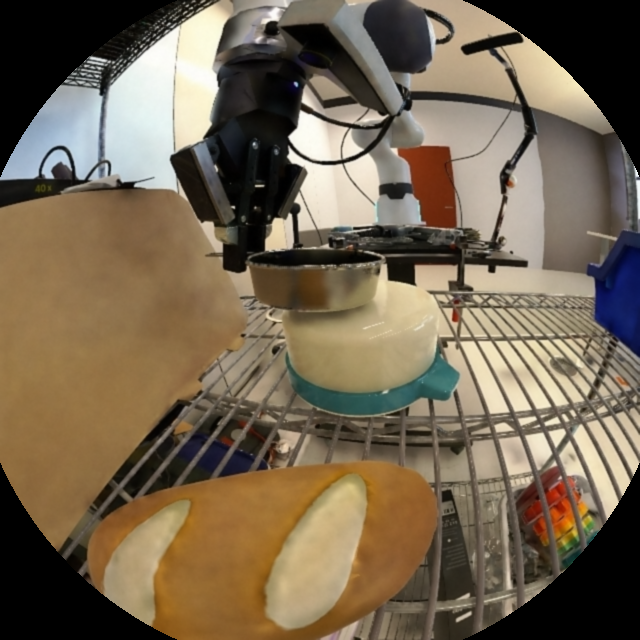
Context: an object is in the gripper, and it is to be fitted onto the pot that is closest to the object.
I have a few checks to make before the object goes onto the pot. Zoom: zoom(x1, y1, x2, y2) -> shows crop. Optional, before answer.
zoom(130, 120, 480, 470)
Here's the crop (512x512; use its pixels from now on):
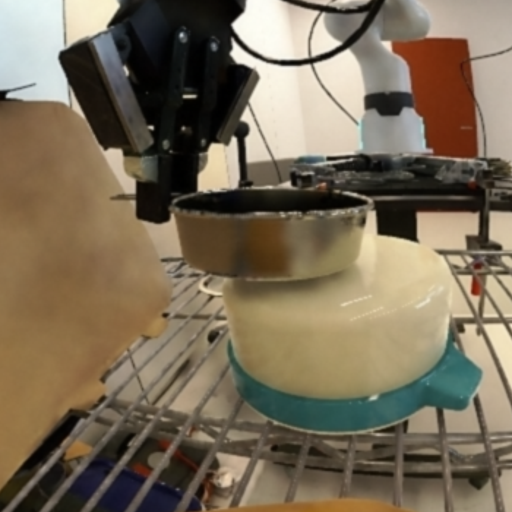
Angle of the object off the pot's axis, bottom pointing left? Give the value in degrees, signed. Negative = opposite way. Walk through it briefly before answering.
Bottom at (270, 251)
20 mm back along its center line: (270, 212)
If it were straight, that would be at (265, 212)
The difference has a component of 4.8 px right
At about 2.05 px/mm, that's 4.8 / 2.05 = 2.3 mm
Its tail end leans asin(2.3 / 20) = 7° that way, so its bottom points left
Answer: 7
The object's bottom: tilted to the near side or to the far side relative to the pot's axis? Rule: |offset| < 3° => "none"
none
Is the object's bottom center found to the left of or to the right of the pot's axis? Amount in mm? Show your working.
Bottom at (270, 251), pot at (335, 259)
Gap along the axis ≈ 7.4 mm
Pushed straight on, it lands at (272, 265)
Its miss has a component of 63.5 px left
Scale that way ≈ 1.97 px/mm
Offset = 63.5 / 1.97 = 32.2 mm
Answer: 32.2 mm left
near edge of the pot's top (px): (352, 304)
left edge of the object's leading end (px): (187, 251)
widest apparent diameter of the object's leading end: 174 px
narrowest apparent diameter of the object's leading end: 50 px
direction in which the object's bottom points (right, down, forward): [0.00, 0.92, 0.39]
